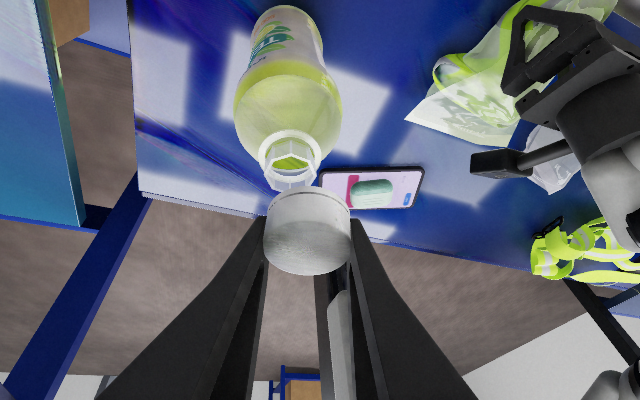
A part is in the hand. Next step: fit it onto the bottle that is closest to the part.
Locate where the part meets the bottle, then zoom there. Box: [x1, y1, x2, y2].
[180, 80, 380, 280]
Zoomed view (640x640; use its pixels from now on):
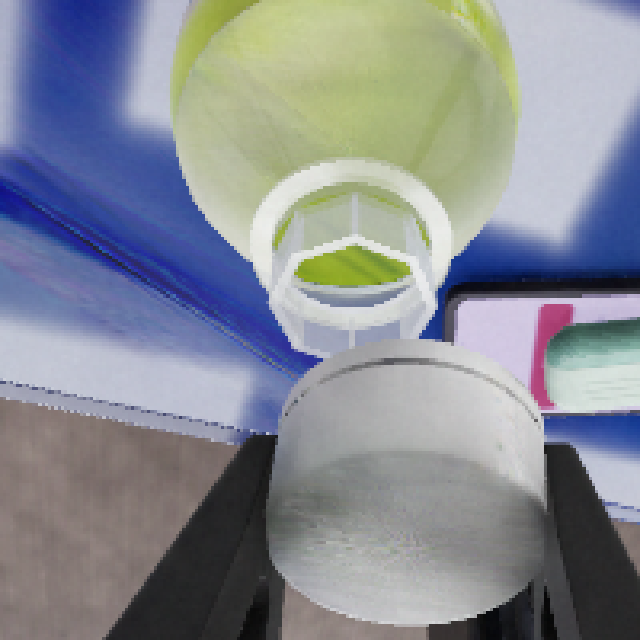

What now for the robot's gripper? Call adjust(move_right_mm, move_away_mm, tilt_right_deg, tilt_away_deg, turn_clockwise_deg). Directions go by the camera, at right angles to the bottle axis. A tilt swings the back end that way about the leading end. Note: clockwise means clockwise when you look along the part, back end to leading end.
adjust(-7.1, 6.3, 5, 0, 0)
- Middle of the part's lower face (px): (411, 439)
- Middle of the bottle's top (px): (352, 305)
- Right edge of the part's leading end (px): (543, 442)
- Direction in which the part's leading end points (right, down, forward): [0.00, -0.68, 0.73]
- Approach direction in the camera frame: [-0.08, -0.68, 0.73]
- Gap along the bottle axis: 3.39 cm
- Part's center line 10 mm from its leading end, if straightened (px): (416, 505)
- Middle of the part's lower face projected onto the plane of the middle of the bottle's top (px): (400, 269)
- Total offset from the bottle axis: 0.95 cm
